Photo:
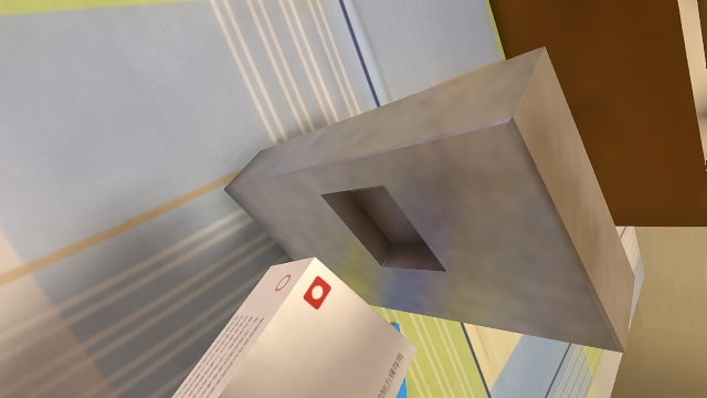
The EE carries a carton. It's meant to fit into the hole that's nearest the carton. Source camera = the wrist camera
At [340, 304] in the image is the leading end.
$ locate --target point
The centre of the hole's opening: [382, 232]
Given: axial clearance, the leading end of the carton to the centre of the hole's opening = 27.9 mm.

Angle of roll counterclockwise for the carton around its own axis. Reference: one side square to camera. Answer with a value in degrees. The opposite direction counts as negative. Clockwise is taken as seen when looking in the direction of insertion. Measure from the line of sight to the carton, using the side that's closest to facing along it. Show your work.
Across its leading end, its midline runs from [290, 261] to [385, 343]
Square to the camera, that would run from [283, 268] to [399, 341]
So it's rolled about 26° clockwise
=> -26

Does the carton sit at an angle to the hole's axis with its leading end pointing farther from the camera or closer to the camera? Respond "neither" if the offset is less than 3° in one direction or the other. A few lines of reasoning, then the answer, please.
If it were straight, the carton would be seen about 73° from end-on
It's seen about 73° from end-on
Its rear end leans 73 - 73 = 0°
=> neither

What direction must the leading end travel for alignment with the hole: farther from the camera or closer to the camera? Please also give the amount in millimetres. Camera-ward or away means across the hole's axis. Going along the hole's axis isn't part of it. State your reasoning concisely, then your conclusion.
Leading end at [340, 304], hole at [382, 232]
Gap along the axis ≈ 27.9 mm
Pushed straight in, it lands at [387, 225]
Its miss has a component of 8.3 px closer to the camera
Scale that way ≈ 1.6 px/mm
Offset = 8.3 / 1.6 = 5.2 mm
=> 5.2 mm farther

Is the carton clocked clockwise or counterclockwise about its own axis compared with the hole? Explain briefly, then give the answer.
Across its leading end, its midline runs from [290, 261] to [385, 343]
Matched to the hole, that would run from [297, 260] to [376, 341]
So it's rolled about 12° counterclockwise
=> counterclockwise
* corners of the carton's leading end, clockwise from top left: [271, 265], [315, 255], [418, 347], [358, 339]
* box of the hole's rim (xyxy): [320, 185, 446, 271]
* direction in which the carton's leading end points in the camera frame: [0.49, -0.70, 0.52]
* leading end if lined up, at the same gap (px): [336, 308]
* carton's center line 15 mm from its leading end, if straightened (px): [309, 356]
